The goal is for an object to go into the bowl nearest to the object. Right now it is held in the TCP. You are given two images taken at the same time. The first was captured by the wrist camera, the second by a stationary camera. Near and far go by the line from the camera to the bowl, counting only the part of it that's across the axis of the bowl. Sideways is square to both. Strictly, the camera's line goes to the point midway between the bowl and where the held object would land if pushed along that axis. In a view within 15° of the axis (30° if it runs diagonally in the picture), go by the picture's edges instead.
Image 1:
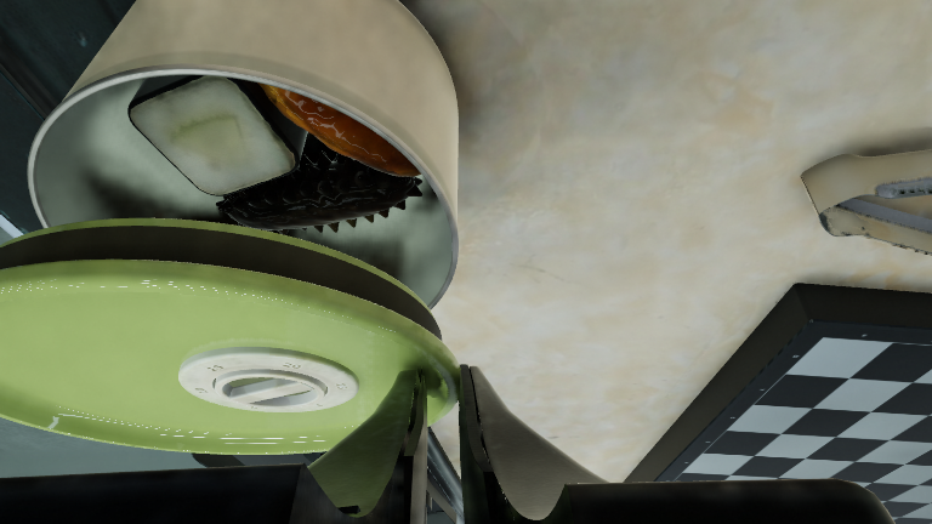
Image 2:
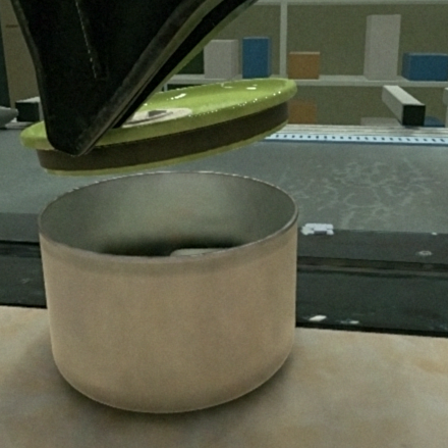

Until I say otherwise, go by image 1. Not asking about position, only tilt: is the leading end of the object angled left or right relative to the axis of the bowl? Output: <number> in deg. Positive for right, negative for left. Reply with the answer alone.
-7

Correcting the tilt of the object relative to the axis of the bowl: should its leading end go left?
no

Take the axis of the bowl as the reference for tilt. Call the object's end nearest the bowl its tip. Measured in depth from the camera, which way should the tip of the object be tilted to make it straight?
Away from the camera

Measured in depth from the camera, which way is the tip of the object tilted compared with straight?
Toward the camera
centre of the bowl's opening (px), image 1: (259, 245)
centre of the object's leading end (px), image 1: (229, 337)
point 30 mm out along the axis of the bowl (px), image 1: (230, 333)
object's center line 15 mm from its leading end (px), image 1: (218, 394)
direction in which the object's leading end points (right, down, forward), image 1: [-0.04, -0.86, 0.51]
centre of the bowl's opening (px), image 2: (171, 207)
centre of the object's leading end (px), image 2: (167, 139)
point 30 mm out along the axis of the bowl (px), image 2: (168, 141)
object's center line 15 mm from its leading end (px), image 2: (160, 106)
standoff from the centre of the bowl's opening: 30.8 mm
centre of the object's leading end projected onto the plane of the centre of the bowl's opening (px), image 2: (170, 206)
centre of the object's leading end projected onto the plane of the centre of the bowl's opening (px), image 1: (258, 246)
